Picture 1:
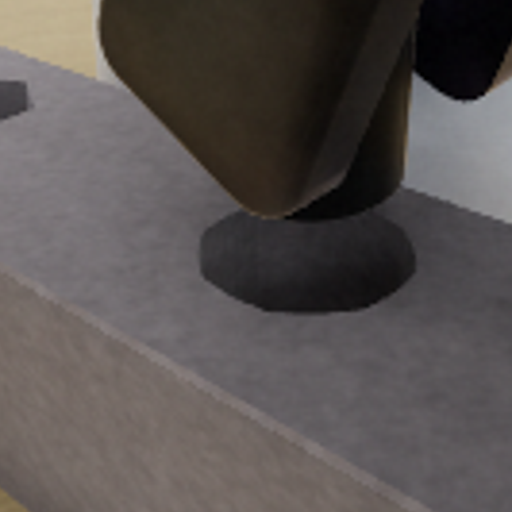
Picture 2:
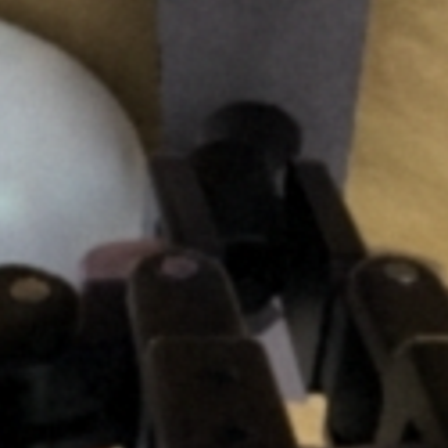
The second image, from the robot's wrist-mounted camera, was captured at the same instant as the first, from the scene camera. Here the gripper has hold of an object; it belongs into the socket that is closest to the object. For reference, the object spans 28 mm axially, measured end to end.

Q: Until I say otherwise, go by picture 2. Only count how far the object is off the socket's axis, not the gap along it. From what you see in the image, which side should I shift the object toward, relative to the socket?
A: The right
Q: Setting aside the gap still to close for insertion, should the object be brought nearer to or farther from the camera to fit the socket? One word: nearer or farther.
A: nearer
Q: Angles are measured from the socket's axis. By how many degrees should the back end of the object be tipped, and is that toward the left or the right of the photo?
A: 6.9°, toward the left.
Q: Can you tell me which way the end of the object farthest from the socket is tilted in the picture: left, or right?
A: Right
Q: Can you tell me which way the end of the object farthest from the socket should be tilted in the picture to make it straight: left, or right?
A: Left
